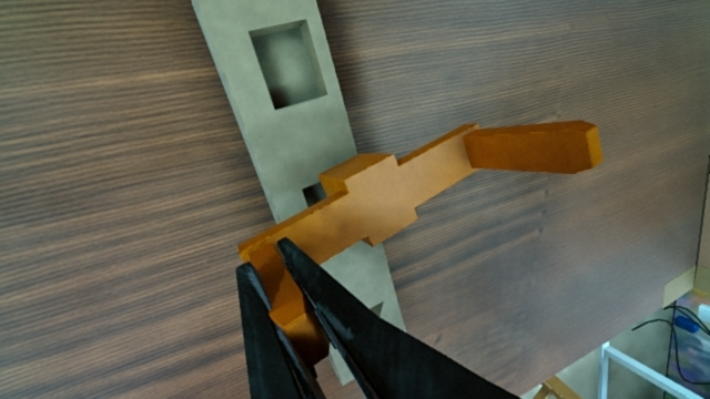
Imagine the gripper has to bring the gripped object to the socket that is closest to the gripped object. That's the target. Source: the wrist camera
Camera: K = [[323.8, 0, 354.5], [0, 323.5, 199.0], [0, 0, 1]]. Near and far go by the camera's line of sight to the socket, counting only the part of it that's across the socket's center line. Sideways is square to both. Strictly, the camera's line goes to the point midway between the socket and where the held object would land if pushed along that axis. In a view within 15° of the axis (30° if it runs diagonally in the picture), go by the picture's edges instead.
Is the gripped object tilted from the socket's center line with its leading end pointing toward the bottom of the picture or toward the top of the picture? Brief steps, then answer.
Leading end at (351, 191)
50 mm back along its center line: (413, 209)
If it were straight, that would be at (411, 221)
The difference has a component of 11.5 px toward the top of the picture
At about 3.18 px/mm, that's 11.5 / 3.18 = 3.6 mm
Its tail end leans asin(3.6 / 50) = 4° that way, so its leading end points toward the bottom of the picture
Final answer: down
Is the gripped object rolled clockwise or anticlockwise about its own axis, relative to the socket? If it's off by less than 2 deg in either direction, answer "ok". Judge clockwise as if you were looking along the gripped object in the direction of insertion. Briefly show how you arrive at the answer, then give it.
Across its leading end, its midline runs from (338, 163) to (362, 218)
Matched to the socket, that would run from (341, 162) to (359, 219)
So it's rolled about 6° anticlockwise
Final answer: anticlockwise
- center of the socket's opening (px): (335, 209)
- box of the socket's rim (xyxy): [301, 171, 365, 247]
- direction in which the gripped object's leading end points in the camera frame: [-0.40, -0.13, 0.91]
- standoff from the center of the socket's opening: 1.9 mm
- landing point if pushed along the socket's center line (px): (349, 191)
